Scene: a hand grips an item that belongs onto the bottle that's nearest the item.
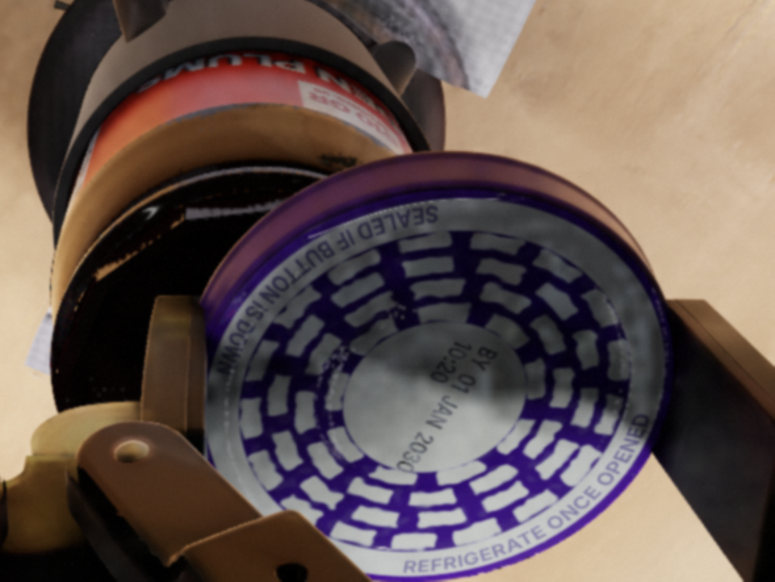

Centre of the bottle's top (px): (263, 399)
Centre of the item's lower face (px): (425, 366)
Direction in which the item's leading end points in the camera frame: [-0.06, -0.46, 0.89]
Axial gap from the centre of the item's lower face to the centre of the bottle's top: 6 mm
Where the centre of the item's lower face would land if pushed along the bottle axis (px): (418, 346)

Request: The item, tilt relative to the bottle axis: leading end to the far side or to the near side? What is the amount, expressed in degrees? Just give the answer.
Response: 7° to the near side

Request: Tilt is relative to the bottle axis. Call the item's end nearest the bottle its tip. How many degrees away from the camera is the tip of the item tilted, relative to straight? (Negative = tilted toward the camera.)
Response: -7°

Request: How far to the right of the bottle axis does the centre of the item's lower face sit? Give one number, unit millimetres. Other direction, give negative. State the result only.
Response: +24

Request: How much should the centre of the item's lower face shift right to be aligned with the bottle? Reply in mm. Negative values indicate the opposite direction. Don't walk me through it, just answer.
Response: -24

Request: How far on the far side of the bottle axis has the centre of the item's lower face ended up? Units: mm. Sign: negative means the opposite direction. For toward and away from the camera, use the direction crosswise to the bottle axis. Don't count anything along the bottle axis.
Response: -3

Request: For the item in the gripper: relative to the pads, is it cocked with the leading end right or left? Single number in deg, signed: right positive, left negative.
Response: 0
